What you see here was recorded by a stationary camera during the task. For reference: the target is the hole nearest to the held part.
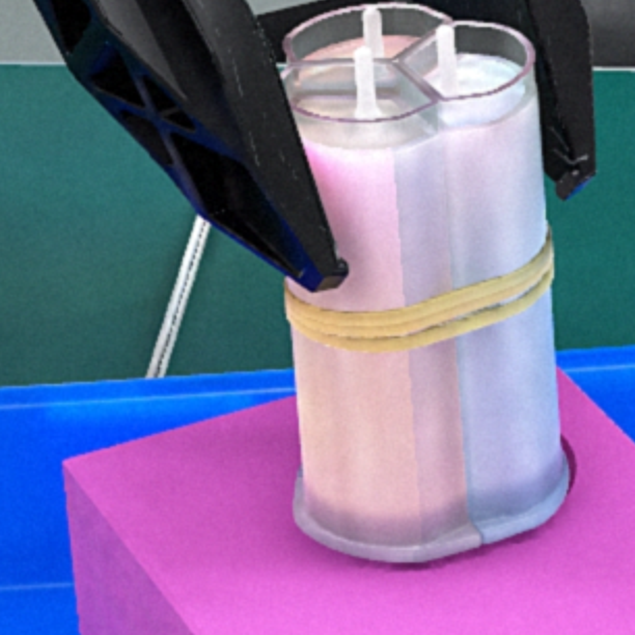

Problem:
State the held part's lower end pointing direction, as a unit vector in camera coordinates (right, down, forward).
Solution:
[0.05, 0.86, 0.50]
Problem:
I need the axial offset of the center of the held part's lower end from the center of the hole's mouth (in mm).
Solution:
0.8 mm
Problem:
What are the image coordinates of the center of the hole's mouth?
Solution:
[432, 470]
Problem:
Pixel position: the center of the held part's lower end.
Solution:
[426, 485]
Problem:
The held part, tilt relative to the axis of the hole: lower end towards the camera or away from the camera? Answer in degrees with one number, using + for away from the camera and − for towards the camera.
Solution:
-0.8
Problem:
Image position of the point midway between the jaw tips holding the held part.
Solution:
[459, 237]
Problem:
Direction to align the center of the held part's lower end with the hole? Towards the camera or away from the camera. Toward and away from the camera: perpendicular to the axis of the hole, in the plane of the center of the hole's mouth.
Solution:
Away
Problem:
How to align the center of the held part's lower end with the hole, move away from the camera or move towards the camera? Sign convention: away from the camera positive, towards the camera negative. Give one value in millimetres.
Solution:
+5.0
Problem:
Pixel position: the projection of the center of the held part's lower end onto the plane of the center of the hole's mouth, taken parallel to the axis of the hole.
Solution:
[426, 490]
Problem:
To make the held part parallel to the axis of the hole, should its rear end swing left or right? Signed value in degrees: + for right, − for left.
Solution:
+1.2
